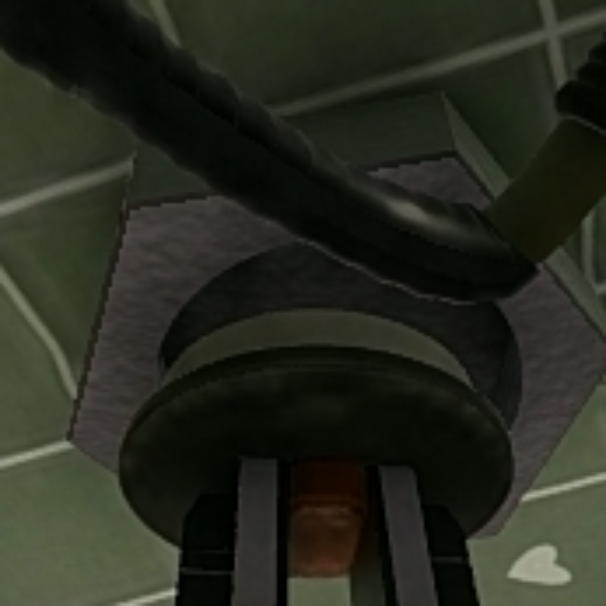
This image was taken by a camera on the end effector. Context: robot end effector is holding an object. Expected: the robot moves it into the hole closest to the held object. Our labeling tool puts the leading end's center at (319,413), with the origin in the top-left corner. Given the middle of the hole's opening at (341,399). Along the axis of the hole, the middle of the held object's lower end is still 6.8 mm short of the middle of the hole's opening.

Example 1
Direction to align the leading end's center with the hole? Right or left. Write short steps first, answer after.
Leading end at (319,413), hole at (341,399)
Gap along the axis ≈ 6.8 mm
Pushed straight in, it lands at (318,386)
Its miss has a component of 22.6 px left
Scale that way ≈ 6.15 px/mm
Offset = 22.6 / 6.15 = 3.7 mm
Final answer: Right
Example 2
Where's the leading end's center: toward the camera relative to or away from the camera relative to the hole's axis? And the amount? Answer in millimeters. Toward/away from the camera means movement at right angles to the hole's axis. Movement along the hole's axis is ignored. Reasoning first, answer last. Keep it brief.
Leading end at (319,413), hole at (341,399)
Gap along the axis ≈ 6.8 mm
Pushed straight in, it lands at (318,386)
Its miss has a component of 14.1 px toward the camera
Scale that way ≈ 4.76 px/mm
Offset = 14.1 / 4.76 = 3.0 mm
Final answer: Toward, 3.0 mm
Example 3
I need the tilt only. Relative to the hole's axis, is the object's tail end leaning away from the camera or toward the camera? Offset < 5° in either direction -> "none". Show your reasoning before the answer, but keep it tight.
Leading end at (319,413)
20 mm back along its center line: (320,522)
If it were straight, that would be at (323,503)
The difference has a component of 21.5 px away from the camera
At about 4.79 px/mm, that's 21.5 / 4.79 = 4.5 mm
Its tail end leans asin(4.5 / 20) = 13° that way, so its leading end points toward the camera
Final answer: Away
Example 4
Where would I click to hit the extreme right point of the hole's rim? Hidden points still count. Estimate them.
(522,389)
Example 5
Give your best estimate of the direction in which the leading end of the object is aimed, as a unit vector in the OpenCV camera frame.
[-0.06, -0.84, 0.55]
